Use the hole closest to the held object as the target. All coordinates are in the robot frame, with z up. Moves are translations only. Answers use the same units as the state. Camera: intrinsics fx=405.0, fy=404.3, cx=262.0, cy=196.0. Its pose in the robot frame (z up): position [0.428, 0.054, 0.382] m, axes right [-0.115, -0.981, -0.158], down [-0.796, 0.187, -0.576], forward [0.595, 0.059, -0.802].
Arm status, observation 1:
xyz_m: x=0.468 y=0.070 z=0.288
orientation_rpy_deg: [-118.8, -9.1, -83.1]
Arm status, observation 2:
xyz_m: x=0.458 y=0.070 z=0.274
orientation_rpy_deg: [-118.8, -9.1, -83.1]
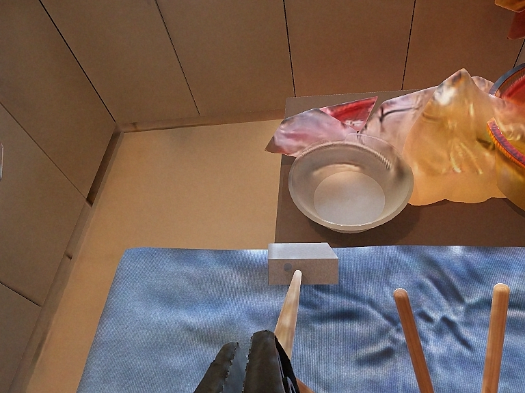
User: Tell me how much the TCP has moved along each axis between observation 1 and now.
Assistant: x=-0.010 y=0.000 z=-0.014

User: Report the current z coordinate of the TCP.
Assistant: 0.274 m

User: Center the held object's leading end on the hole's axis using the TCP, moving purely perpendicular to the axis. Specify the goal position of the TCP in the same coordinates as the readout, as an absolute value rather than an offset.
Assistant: x=0.462 y=0.077 z=0.277

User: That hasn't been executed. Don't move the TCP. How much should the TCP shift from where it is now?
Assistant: x=0.000 y=0.000 z=0.000
